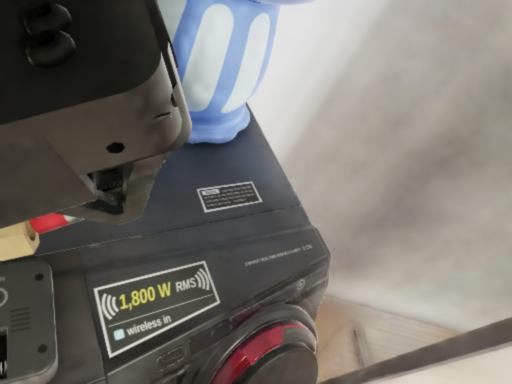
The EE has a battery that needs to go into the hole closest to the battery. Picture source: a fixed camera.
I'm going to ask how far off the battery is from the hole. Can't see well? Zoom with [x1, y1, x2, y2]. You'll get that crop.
[0, 190, 100, 290]
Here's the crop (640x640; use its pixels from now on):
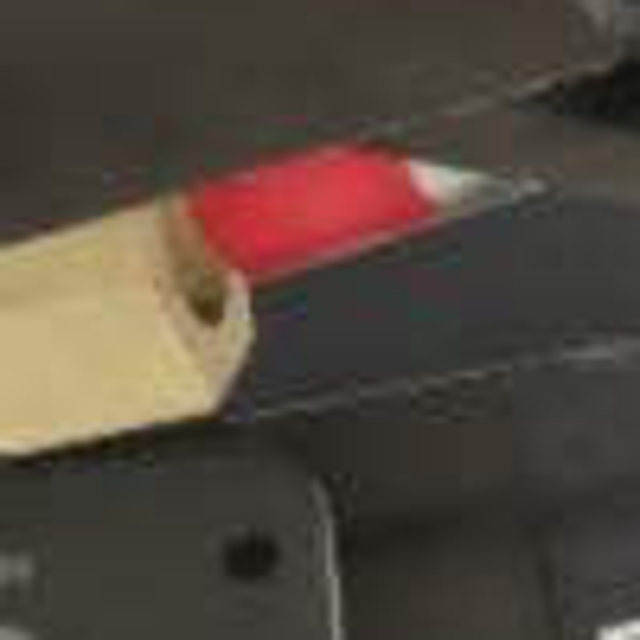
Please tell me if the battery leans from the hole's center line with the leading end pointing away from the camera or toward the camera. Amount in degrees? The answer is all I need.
away, 12°
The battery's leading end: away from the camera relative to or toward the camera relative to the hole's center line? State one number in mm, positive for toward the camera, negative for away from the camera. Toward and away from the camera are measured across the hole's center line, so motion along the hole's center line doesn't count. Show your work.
Leading end at (207,209), hole at (190,217)
Gap along the axis ≈ 0.8 mm
Pushed straight in, it lands at (192,212)
Its miss has a component of 2.6 px away from the camera
Scale that way ≈ 4.58 px/mm
Offset = 2.6 / 4.58 = 0.6 mm
Final answer: -0.6
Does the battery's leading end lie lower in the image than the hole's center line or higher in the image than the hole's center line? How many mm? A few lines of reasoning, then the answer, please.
Leading end at (207,209), hole at (190,217)
Gap along the axis ≈ 0.8 mm
Pushed straight in, it lands at (192,212)
Its miss has a component of 4.7 px up in the image
Scale that way ≈ 16.42 px/mm
Offset = 4.7 / 16.42 = 0.3 mm
Final answer: higher, 0.3 mm
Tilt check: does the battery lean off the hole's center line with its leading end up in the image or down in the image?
down
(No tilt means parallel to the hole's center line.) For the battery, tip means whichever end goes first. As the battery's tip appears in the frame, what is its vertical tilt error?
Tip tilted down
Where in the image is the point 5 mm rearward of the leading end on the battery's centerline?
(289,182)
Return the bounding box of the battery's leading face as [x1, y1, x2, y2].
[157, 133, 254, 286]
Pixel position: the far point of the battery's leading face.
(245,200)
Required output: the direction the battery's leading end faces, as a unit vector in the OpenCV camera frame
[-0.94, 0.32, -0.11]
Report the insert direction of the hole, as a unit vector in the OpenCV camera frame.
[-0.93, 0.20, -0.31]
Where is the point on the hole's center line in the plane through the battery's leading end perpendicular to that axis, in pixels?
(205,214)
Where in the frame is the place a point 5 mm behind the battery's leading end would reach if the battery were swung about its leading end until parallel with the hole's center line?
(297,191)
